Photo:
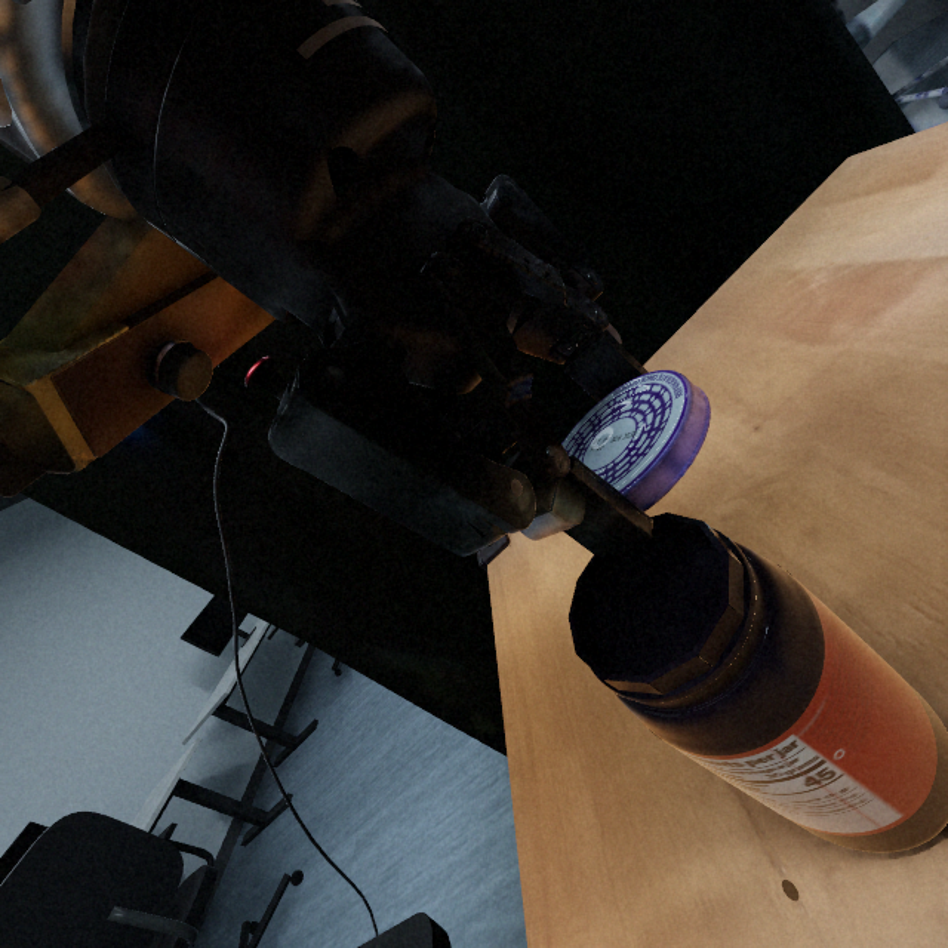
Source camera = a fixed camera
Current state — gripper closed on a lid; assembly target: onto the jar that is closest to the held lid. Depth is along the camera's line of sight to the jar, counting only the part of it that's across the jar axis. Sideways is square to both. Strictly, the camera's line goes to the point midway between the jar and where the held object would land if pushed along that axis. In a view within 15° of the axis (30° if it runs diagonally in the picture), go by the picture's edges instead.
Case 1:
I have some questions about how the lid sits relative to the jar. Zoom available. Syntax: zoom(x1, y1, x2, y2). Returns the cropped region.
zoom(368, 160, 948, 740)
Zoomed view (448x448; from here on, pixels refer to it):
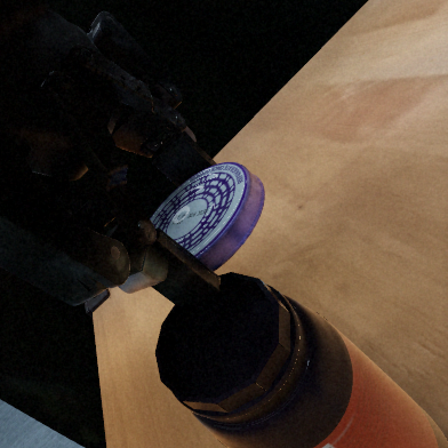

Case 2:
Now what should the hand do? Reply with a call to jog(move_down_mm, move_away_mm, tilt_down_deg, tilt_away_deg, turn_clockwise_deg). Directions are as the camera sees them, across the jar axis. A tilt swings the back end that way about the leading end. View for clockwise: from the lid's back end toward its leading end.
jog(31.6, -30.2, -1, -1, 0)

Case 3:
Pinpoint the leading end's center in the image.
[197, 229]

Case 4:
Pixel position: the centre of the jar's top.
[208, 331]

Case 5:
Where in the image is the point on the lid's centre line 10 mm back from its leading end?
[183, 216]

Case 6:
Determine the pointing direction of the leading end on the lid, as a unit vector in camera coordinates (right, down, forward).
[0.77, 0.57, 0.27]

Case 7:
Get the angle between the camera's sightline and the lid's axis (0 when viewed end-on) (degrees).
60.3

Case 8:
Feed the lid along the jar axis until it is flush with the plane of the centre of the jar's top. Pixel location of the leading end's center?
[222, 251]
